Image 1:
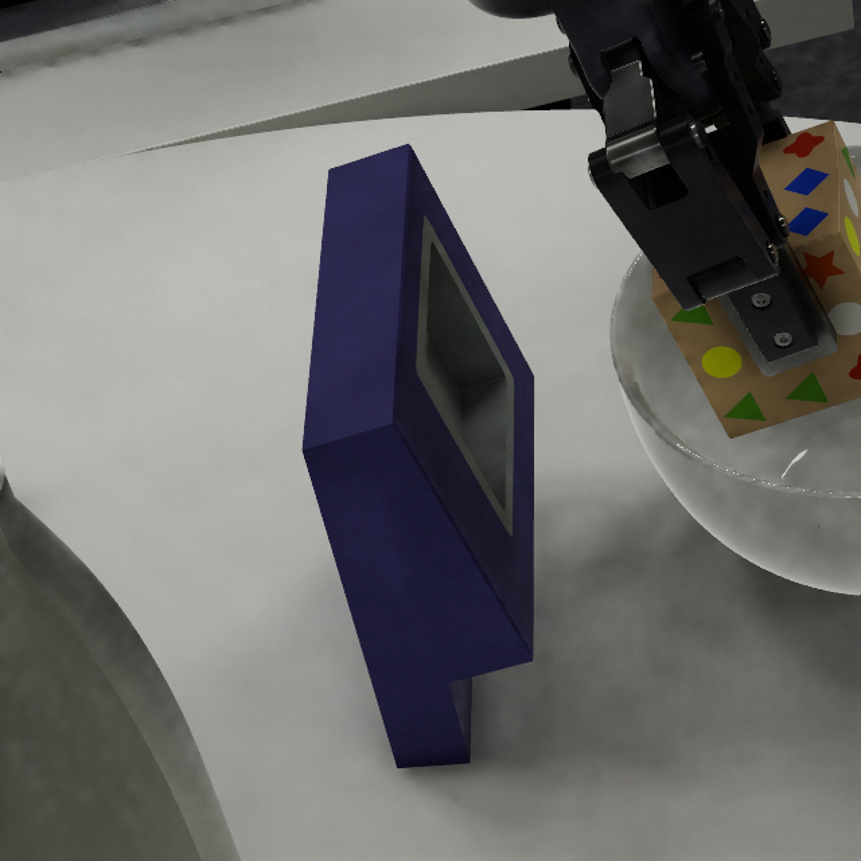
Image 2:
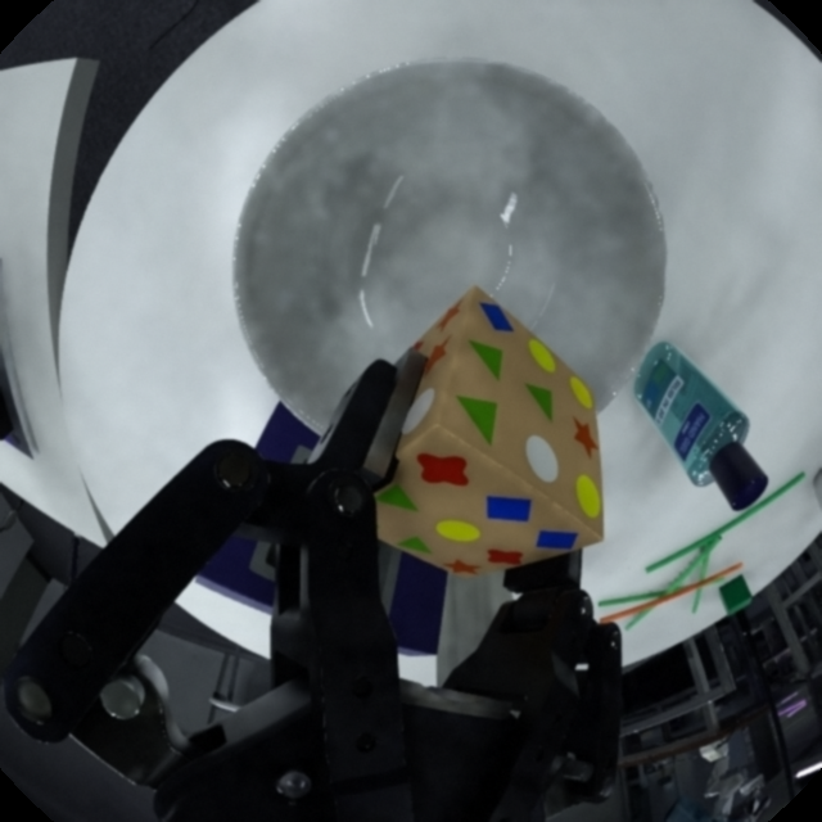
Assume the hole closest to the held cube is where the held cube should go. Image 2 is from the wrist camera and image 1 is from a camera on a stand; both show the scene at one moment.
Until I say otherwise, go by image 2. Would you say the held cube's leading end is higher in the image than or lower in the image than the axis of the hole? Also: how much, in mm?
lower, 0.1 mm
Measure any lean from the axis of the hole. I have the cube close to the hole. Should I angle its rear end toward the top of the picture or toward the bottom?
Top
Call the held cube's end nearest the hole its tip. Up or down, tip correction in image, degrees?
Down 3°
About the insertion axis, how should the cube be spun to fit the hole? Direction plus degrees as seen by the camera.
CCW 4°
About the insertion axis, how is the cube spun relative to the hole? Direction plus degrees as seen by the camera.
CW 4°
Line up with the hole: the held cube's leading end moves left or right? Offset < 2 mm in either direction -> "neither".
neither
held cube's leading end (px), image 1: [688, 311]
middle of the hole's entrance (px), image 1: [467, 375]
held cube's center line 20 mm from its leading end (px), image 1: [755, 288]
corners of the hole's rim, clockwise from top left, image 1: [430, 237], [507, 377], [505, 514], [424, 372]
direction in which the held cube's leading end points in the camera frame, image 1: [-0.89, 0.30, 0.33]
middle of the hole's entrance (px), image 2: [340, 531]
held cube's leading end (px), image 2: [418, 478]
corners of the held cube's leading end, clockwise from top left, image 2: [376, 383], [486, 454], [464, 580], [320, 510]
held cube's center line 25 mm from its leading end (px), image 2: [466, 448]
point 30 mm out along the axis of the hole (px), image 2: [368, 512]
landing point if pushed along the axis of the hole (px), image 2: [341, 532]
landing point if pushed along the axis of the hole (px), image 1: [467, 376]
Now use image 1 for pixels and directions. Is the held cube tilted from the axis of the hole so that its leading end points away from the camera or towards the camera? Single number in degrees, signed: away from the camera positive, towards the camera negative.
+2
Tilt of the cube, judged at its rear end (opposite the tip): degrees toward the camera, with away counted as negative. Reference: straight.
2°
